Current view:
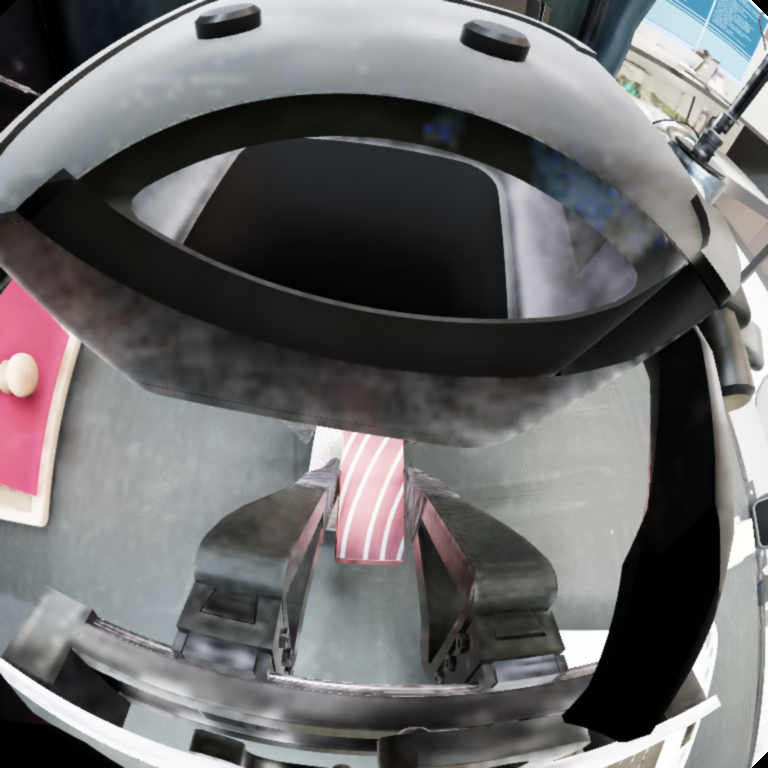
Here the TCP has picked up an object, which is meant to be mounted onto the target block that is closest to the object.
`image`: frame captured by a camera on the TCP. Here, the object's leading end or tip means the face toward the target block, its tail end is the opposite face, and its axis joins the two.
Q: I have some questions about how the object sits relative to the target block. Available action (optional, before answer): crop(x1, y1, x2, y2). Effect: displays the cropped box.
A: crop(170, 350, 450, 630)
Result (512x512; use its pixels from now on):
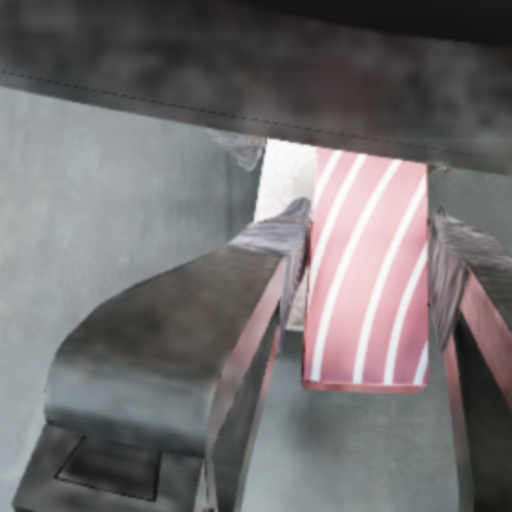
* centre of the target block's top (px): (330, 190)
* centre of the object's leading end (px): (365, 228)
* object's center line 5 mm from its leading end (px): (368, 219)
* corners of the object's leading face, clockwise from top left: (321, 88), (417, 98), (422, 395), (300, 389)
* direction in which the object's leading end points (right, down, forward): [-0.16, 0.62, 0.77]
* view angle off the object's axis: 25 degrees
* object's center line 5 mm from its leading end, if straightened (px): (367, 223)
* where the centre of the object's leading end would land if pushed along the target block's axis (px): (362, 239)
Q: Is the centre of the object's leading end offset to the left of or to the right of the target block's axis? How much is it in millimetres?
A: right, 8.2 mm
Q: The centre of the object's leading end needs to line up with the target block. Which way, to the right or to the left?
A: left
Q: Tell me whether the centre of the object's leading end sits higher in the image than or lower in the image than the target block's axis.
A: lower
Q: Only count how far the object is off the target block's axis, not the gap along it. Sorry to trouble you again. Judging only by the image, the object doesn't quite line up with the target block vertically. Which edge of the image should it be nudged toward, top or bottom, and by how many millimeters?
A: Top, 12.3 mm
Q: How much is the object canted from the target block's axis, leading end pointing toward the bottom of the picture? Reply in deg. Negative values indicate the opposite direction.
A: 12
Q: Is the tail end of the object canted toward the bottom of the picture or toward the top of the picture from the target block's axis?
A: up
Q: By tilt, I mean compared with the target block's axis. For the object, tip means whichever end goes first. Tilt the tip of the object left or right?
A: Right
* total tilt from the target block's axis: 13 degrees
